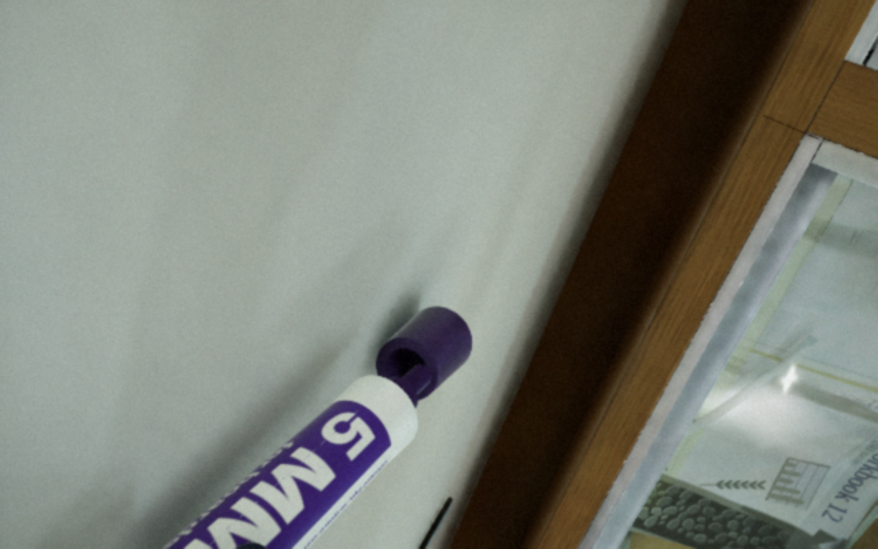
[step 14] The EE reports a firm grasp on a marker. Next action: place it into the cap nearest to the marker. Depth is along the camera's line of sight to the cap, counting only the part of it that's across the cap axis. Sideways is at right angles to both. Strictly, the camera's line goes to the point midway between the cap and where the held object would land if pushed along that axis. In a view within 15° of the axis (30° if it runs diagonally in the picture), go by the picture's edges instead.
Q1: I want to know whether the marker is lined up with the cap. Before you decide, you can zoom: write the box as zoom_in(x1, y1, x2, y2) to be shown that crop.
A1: zoom_in(310, 270, 510, 470)
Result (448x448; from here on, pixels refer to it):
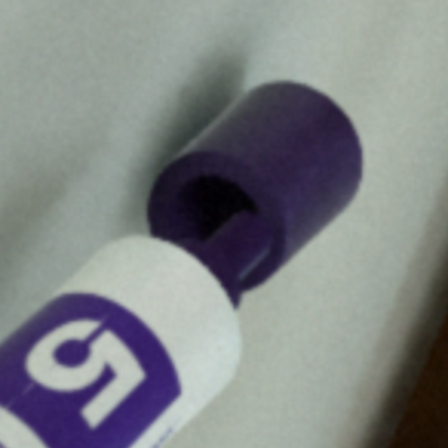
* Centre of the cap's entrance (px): (214, 224)
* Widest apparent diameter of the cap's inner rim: 103 px
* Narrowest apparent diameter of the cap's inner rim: 87 px
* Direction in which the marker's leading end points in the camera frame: [0.46, -0.35, 0.82]
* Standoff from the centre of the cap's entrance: 7.9 mm
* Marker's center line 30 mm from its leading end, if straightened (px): (132, 349)
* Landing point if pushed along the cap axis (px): (287, 197)
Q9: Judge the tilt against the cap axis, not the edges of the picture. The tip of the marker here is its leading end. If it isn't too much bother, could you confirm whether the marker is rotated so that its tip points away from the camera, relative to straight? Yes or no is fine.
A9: No
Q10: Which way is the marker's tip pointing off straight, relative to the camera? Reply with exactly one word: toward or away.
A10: toward
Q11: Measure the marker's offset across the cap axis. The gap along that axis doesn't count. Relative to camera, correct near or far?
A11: Far
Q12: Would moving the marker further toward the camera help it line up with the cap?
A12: No
